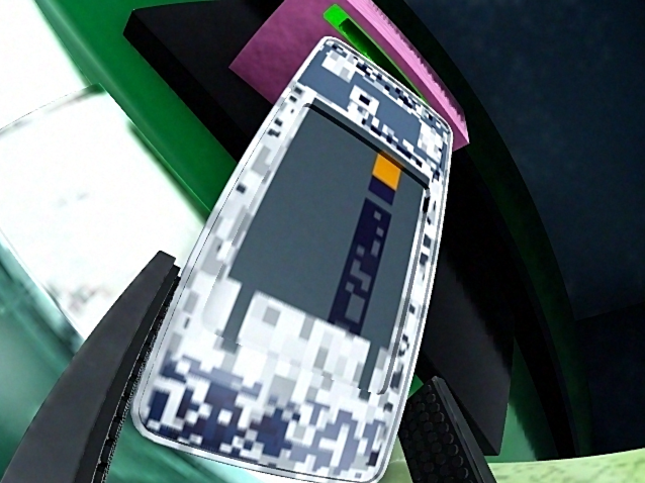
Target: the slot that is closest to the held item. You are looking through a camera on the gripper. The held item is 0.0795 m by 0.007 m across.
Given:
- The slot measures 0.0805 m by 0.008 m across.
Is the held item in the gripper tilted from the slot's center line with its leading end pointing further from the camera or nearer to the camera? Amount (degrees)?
14° nearer
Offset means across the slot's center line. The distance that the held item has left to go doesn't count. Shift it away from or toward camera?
Away
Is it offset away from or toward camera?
Toward
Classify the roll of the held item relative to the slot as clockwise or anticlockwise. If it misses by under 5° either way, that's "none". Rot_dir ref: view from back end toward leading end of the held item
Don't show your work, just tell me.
anticlockwise
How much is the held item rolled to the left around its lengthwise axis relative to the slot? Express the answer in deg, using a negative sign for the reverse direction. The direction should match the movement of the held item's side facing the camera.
10
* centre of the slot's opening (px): (394, 75)
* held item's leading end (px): (392, 83)
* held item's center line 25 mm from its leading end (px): (382, 111)
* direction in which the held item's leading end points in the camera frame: [0.30, -0.90, 0.32]
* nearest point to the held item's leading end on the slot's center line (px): (390, 87)
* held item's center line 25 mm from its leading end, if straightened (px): (386, 100)
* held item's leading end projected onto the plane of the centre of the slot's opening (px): (395, 72)
